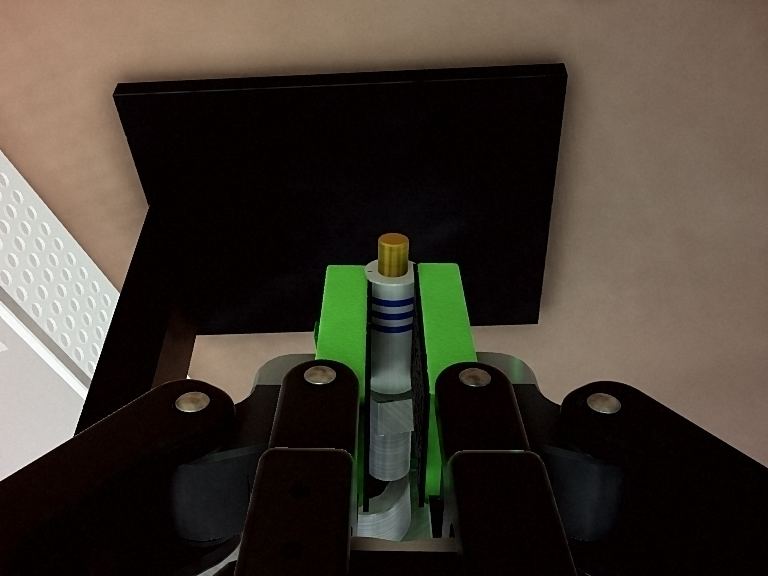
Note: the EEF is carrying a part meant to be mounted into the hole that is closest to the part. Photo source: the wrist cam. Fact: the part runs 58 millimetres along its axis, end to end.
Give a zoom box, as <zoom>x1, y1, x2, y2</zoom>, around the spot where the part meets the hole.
<zoom>290, 310, 500, 520</zoom>
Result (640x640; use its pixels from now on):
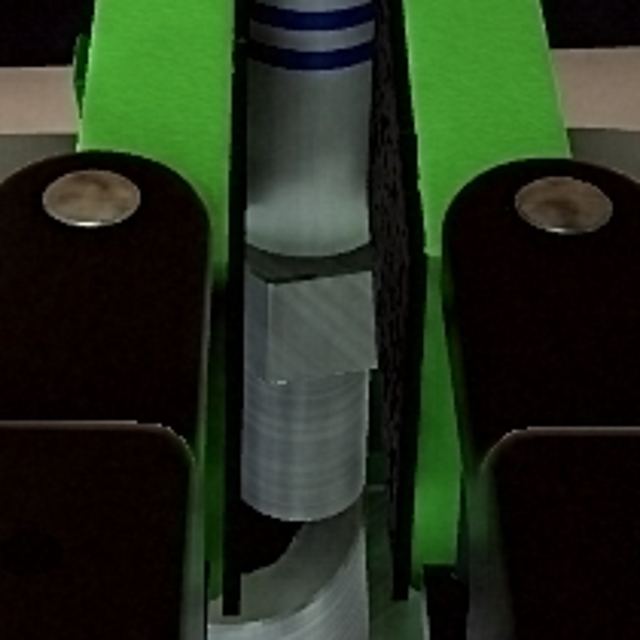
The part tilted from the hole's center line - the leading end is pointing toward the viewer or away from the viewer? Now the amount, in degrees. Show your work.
Leading end at (298, 479)
30 mm back along its center line: (306, 147)
If it were straight, that would be at (277, 222)
The difference has a component of 82.1 px away from the viewer
At about 11.11 px/mm, that's 82.1 / 11.11 = 7.4 mm
Its rear end leans asin(7.4 / 30) = 14° that way, so its leading end points toward the viewer
Answer: 14° toward
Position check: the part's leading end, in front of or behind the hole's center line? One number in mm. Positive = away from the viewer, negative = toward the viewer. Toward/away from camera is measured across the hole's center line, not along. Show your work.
Leading end at (298, 479), hole at (232, 511)
Gap along the axis ≈ 4.4 mm
Pushed straight in, it lands at (301, 512)
Its miss has a component of 8.3 px toward the viewer
Scale that way ≈ 11.14 px/mm
Offset = 8.3 / 11.14 = 0.7 mm
Answer: -0.7
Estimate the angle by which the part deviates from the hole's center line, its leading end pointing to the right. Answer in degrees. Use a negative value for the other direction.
-5
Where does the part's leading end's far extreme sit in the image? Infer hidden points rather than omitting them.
(292, 436)
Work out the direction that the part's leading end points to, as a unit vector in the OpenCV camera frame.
[-0.02, 0.88, 0.48]
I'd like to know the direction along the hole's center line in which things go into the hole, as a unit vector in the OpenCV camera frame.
[0.05, 0.73, 0.69]
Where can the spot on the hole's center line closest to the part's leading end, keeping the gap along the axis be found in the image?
(228, 478)
